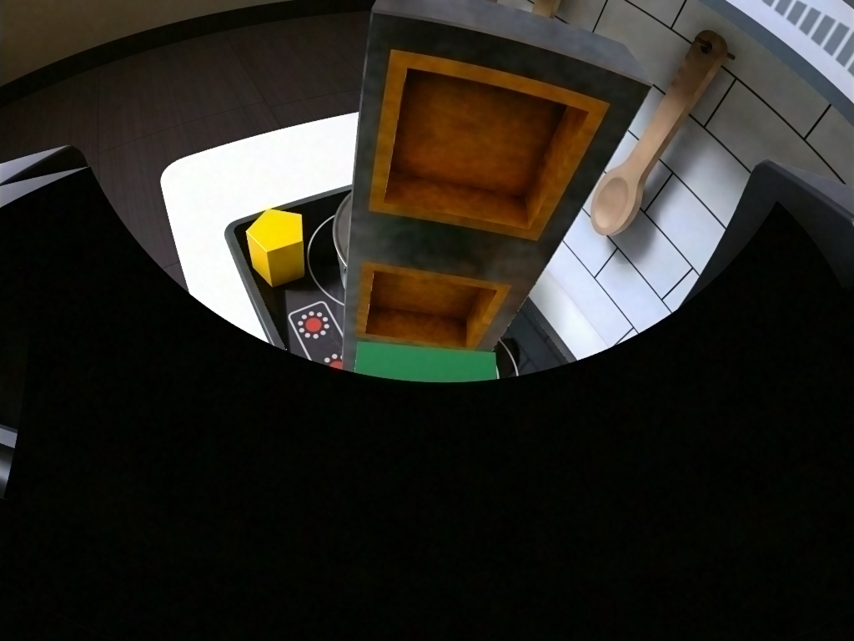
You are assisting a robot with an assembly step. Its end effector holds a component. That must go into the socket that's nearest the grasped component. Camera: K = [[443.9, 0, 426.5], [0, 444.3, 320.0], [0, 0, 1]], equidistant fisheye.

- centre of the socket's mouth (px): [425, 313]
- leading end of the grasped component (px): [420, 373]
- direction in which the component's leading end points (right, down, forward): [0.03, -0.87, 0.49]
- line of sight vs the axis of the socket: 57°

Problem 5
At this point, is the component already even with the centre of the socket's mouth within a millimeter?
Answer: no
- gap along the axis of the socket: 2.5 cm
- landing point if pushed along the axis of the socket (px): [425, 305]

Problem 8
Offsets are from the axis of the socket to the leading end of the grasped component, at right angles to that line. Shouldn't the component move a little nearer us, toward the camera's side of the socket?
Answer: No

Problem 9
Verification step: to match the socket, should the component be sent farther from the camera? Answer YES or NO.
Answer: YES

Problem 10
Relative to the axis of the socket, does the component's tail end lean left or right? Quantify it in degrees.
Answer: 1° right

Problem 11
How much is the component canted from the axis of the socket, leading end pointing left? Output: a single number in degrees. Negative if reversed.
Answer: +1

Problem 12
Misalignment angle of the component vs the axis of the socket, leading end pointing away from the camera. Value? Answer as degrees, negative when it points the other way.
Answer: -3

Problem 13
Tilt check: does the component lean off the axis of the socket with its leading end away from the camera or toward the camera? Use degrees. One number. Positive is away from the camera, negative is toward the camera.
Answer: -3

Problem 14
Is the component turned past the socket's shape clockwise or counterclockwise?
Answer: counterclockwise

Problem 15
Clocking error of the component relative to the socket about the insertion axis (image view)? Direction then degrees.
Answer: CCW 4 deg

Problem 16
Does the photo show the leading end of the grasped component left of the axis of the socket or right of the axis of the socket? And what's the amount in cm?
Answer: 0.0 cm

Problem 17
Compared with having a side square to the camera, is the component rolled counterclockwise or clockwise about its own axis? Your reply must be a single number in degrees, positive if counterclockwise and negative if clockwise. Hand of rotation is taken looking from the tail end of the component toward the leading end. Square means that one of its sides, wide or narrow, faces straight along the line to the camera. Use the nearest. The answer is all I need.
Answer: -5
